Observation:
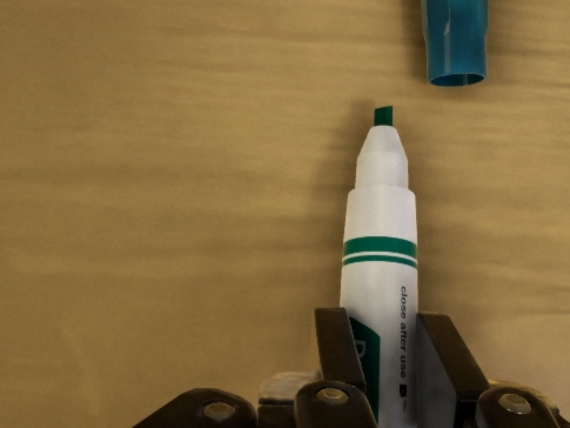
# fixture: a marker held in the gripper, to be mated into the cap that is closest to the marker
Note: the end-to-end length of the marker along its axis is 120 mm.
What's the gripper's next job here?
Tilt the marker's tail end 2° to the right and 15° further from the camera, pivoting on its leading end. Move the marker 17.7 mm to the right and 4.6 mm further from the camera. Then guide it straight in.
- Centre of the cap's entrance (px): (457, 80)
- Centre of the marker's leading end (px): (385, 103)
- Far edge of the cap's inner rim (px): (456, 86)
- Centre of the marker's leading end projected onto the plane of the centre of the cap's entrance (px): (384, 80)
